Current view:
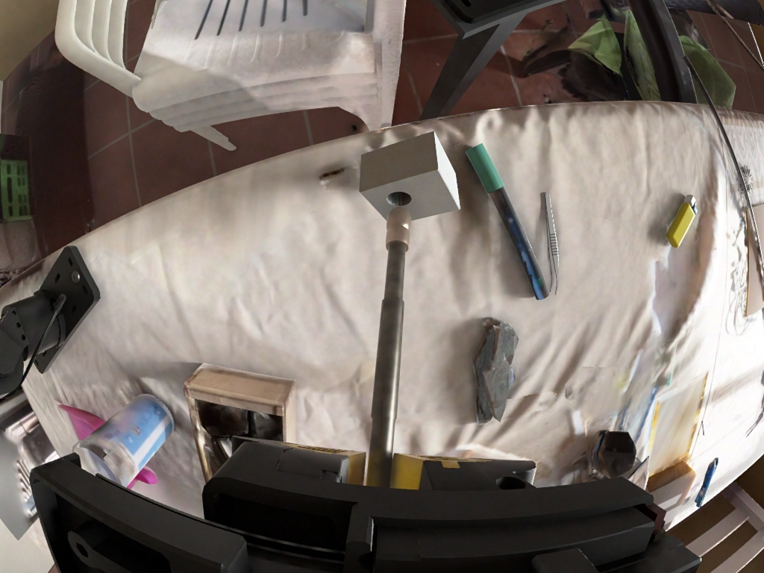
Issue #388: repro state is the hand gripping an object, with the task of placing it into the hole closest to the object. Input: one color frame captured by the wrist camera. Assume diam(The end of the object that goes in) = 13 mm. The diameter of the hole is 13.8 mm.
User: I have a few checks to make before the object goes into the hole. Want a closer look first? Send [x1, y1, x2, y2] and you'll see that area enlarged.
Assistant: [310, 150, 450, 290]
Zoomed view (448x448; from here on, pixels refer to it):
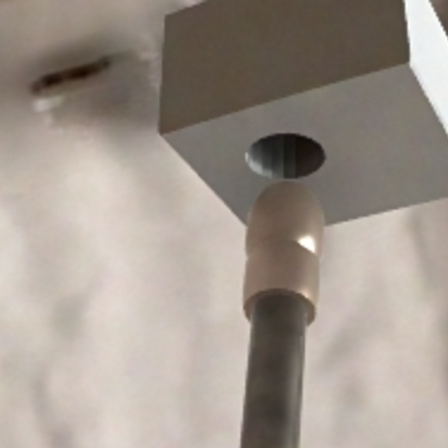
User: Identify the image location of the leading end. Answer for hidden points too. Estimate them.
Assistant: (287, 197)
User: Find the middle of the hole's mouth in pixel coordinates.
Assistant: (285, 156)
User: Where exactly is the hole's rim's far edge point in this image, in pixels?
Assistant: (286, 179)
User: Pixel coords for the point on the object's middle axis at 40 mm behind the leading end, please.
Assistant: (274, 385)
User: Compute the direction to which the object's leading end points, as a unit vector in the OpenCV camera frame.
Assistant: [0.08, -0.84, 0.53]
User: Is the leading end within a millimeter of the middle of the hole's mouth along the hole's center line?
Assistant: No
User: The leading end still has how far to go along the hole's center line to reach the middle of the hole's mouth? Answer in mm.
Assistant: 7 mm
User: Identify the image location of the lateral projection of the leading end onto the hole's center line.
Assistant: (286, 187)
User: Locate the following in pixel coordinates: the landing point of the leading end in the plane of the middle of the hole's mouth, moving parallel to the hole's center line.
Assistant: (287, 166)
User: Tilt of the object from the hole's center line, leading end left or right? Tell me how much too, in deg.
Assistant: Right, 4°
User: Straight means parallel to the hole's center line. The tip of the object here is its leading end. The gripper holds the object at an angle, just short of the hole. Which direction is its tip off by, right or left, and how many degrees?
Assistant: Right, 4 degrees
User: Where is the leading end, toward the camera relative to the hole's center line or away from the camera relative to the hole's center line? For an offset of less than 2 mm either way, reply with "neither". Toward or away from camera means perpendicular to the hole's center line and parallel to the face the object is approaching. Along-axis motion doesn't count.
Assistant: Away
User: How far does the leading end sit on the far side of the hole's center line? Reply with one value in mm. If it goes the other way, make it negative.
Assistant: 3
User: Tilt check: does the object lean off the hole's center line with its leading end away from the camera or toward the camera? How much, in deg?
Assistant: Away, 11°
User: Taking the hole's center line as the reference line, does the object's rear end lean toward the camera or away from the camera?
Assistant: Toward
